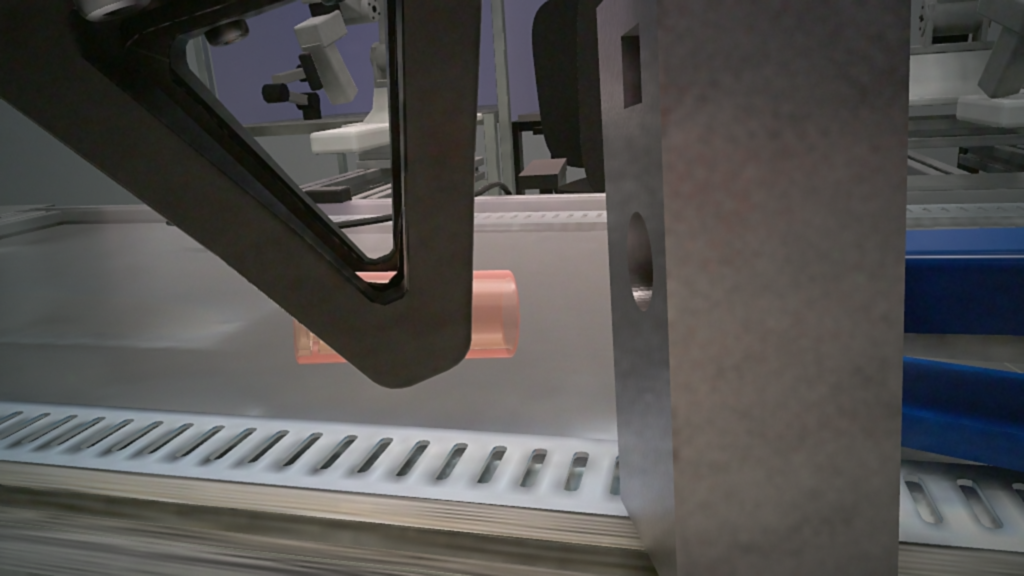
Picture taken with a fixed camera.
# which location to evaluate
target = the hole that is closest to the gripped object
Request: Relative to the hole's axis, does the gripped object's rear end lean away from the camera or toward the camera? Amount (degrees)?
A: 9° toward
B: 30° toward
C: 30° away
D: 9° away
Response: A

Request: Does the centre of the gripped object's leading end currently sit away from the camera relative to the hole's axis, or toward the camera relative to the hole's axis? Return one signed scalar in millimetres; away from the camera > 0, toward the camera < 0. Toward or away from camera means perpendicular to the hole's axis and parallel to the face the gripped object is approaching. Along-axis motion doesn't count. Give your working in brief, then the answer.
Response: Leading end at (509, 313), hole at (639, 261)
Gap along the axis ≈ 22.9 mm
Pushed straight in, it lands at (640, 302)
Its miss has a component of 2.0 px away from the camera
Scale that way ≈ 1.42 px/mm
Offset = 2.0 / 1.42 = 1.4 mm
Final answer: 1.4

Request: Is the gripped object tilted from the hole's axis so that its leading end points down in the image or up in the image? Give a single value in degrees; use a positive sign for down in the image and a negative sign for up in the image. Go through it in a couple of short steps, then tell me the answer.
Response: Leading end at (509, 313)
10 mm back along its center line: (451, 315)
If it were straight, that would be at (451, 318)
The difference has a component of 3.8 px up in the image
At about 5.9 px/mm, that's 3.8 / 5.9 = 0.6 mm
Its rear end leans asin(0.6 / 10) = 3° that way, so its leading end points down in the image
Final answer: 3
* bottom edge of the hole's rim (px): (643, 311)
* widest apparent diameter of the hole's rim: 100 px
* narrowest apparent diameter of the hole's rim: 25 px
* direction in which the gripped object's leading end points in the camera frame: [0.98, -0.02, 0.22]
